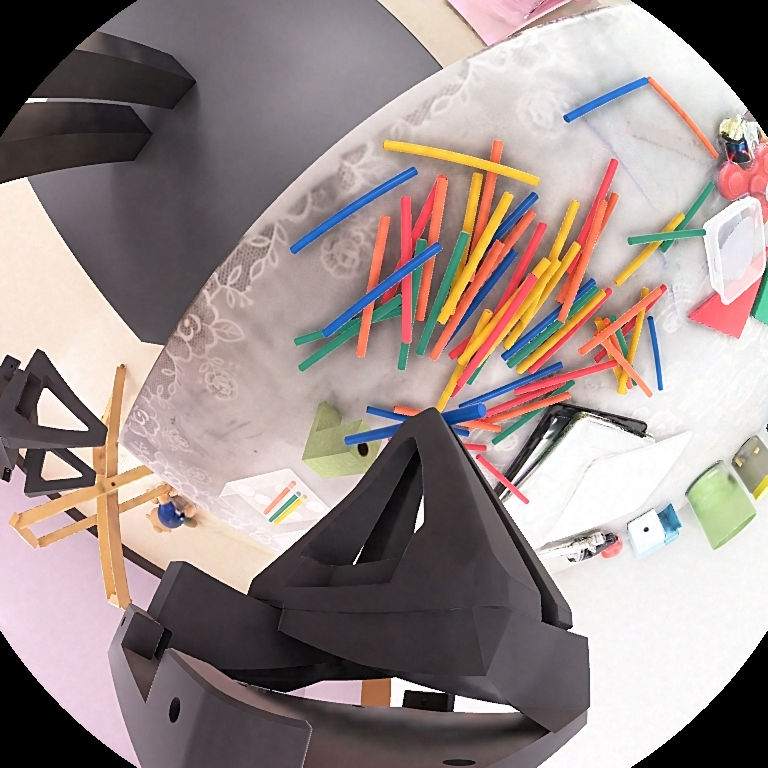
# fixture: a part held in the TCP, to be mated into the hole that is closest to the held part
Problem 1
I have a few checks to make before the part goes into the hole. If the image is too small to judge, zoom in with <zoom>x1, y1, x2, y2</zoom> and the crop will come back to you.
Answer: <zoom>310, 380, 410, 480</zoom>
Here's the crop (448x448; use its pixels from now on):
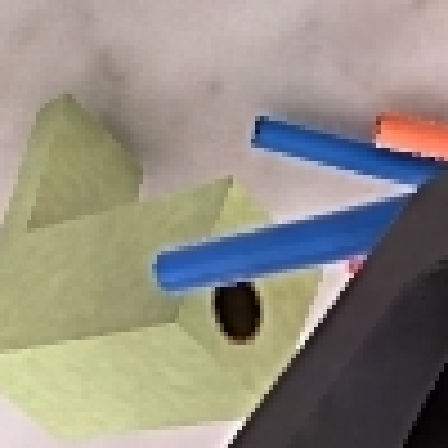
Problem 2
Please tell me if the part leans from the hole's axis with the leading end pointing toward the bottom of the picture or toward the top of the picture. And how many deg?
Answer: 1 degree up
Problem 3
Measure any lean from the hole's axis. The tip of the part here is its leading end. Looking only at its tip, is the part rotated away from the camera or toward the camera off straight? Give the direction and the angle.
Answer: Away from the camera, 12°
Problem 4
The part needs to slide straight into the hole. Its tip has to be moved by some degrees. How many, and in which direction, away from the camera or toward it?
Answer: 12 degrees, toward the camera.
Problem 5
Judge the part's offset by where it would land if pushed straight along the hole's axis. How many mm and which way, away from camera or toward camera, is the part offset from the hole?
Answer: 10 mm toward the camera.
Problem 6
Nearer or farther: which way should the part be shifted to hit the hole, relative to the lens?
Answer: Farther
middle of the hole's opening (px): (237, 307)
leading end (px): (170, 271)
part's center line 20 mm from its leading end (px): (285, 247)
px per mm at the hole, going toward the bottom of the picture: 8.8
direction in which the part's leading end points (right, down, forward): [-0.64, 0.26, 0.72]
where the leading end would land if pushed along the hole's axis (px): (167, 272)
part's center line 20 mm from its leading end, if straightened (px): (314, 239)
